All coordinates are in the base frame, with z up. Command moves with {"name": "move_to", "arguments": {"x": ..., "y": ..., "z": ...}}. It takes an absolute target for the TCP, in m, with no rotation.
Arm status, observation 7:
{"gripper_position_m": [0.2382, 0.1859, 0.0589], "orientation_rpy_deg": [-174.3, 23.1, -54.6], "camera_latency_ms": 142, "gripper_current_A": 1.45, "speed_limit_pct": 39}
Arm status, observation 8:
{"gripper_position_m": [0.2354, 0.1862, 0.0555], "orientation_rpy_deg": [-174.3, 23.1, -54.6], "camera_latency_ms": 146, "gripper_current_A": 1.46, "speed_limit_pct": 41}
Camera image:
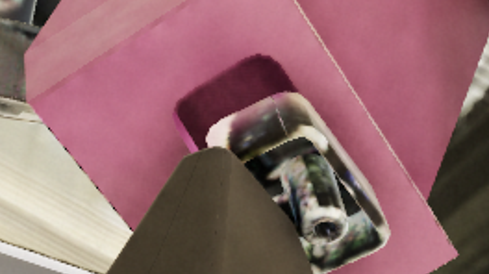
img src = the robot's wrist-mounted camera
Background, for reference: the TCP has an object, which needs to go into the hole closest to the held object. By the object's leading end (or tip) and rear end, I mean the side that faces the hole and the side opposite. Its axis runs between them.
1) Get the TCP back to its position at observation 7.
{"name": "move_to", "arguments": {"x": 0.2382, "y": 0.1859, "z": 0.0589}}
